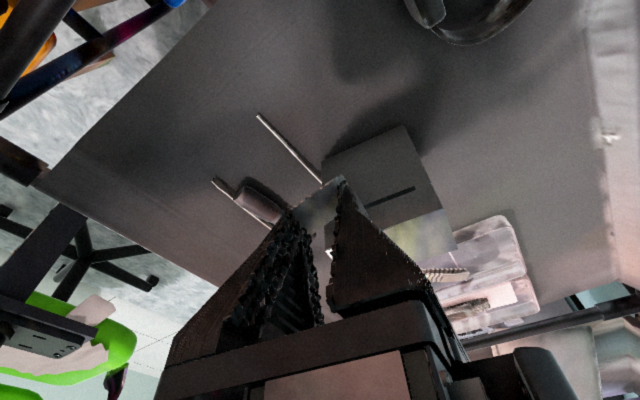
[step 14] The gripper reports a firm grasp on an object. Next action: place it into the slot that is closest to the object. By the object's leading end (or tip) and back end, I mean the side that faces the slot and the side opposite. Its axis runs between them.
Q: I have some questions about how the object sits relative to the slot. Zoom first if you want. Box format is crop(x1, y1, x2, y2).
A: crop(250, 120, 450, 320)
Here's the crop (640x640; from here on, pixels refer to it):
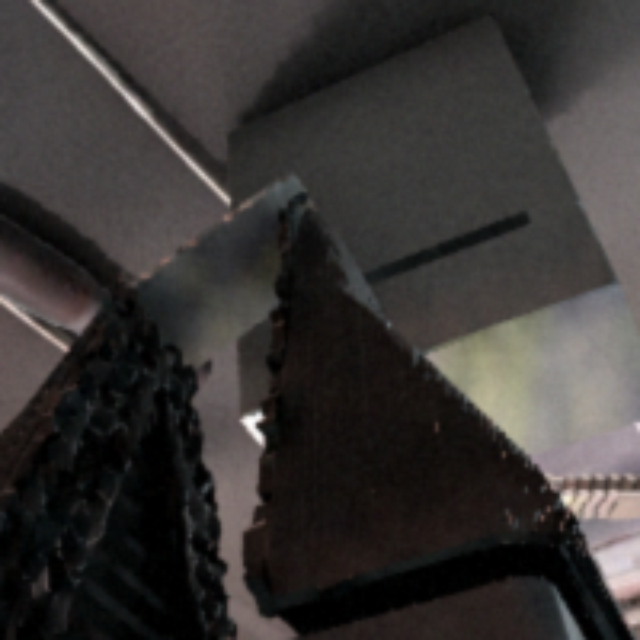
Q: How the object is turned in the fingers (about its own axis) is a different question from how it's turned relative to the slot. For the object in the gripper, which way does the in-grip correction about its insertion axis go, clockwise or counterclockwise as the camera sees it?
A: clockwise
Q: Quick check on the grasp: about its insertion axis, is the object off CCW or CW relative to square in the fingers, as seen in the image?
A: CCW
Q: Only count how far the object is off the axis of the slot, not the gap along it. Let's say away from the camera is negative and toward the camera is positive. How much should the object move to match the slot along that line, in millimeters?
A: -12.7 mm
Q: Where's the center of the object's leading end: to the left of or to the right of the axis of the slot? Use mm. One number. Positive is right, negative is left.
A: -29.8
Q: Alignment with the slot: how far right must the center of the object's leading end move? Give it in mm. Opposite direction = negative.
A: 29.8
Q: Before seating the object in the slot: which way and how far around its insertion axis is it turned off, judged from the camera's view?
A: counterclockwise 21.8°
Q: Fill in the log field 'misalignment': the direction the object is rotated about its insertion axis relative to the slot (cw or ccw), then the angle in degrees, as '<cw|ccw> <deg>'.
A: ccw 21.8
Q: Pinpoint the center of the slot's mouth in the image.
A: (440, 250)
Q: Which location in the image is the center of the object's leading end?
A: (265, 316)
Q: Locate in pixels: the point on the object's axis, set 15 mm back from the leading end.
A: (220, 254)
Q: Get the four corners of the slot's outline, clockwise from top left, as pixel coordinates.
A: (353, 277), (527, 209), (533, 222), (356, 290)
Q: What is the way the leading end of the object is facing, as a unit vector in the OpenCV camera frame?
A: [0.47, 0.64, 0.61]
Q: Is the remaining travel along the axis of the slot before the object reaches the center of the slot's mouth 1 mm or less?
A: No
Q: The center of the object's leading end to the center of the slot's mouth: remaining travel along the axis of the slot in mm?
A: 19.1 mm
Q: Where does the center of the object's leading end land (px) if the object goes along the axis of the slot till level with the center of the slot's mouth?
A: (316, 386)
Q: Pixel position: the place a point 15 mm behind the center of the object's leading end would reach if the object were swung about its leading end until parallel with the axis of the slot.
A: (219, 254)
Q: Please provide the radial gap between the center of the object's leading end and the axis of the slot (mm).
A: 32.3
